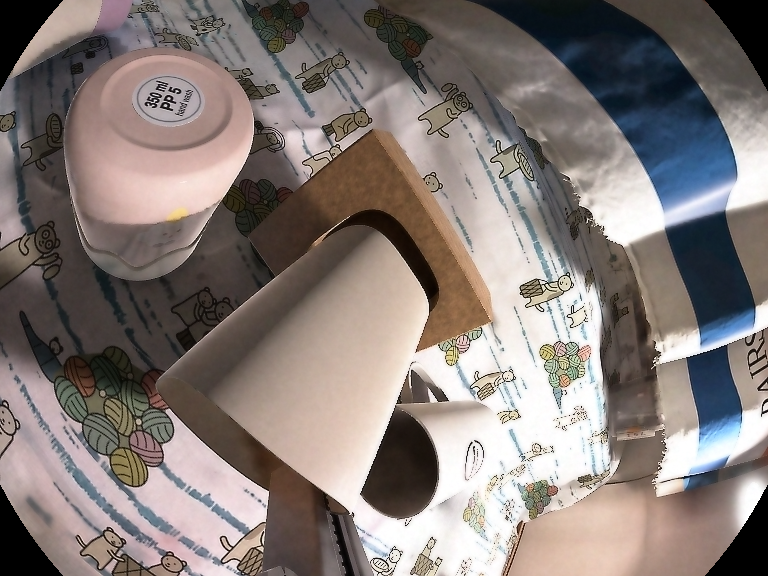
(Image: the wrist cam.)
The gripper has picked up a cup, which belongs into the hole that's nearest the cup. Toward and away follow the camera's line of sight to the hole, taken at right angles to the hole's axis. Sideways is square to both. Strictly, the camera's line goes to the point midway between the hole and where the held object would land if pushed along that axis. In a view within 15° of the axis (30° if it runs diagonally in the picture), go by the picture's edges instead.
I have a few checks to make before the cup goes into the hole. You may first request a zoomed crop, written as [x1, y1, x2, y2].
[140, 140, 530, 530]
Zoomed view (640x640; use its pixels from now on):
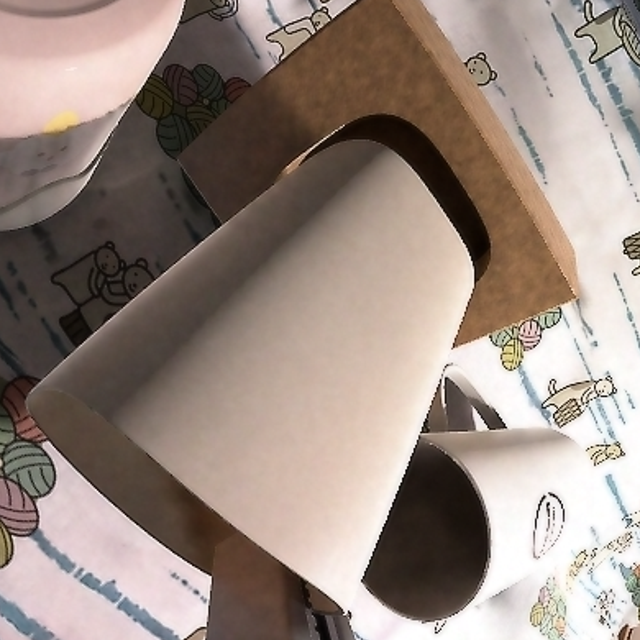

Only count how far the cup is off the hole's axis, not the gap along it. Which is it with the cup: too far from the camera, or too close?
Too far from the camera, 4 mm.

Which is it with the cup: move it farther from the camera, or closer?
Move it closer to the camera, 4 mm.

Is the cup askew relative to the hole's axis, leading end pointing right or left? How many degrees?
right, 0.6°

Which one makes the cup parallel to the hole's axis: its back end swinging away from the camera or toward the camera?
toward

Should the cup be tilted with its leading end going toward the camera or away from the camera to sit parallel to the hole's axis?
away
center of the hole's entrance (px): (373, 230)
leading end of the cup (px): (363, 244)
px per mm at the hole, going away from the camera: 2.6
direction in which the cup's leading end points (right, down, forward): [0.34, -0.52, 0.79]
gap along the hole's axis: 5 mm
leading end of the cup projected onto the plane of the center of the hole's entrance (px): (368, 238)
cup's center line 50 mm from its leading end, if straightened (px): (297, 334)
